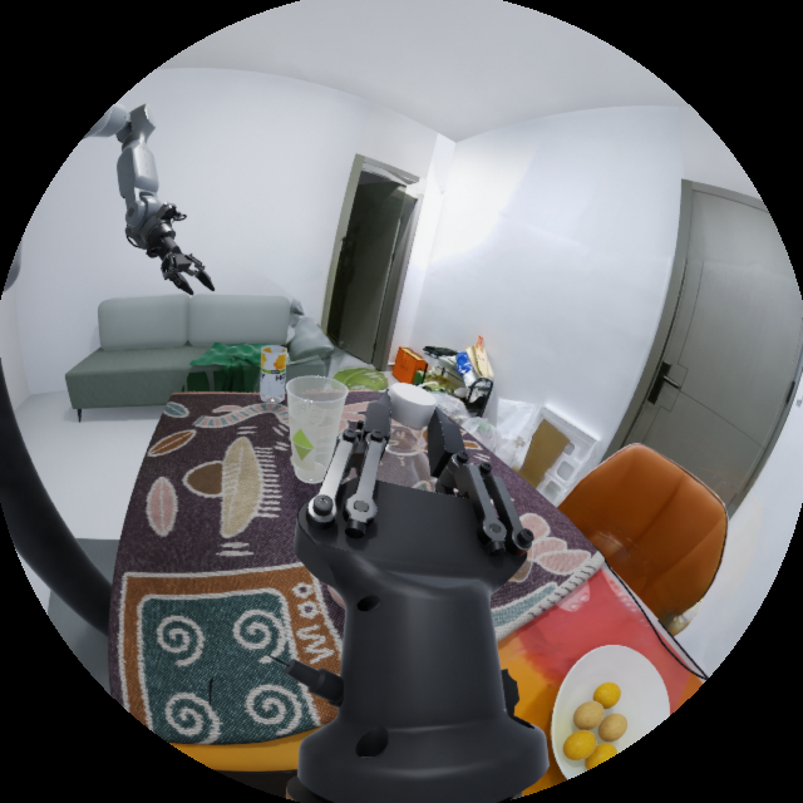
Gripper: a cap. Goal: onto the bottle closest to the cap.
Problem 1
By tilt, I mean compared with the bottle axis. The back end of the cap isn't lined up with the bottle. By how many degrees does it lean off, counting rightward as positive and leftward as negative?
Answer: +7°
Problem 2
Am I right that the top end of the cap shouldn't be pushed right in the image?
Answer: Yes
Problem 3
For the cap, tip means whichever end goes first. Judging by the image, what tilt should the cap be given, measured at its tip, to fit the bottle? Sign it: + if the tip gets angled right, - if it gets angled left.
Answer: 7°
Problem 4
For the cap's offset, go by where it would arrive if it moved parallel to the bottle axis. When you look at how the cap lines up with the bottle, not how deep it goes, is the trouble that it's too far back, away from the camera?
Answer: Yes
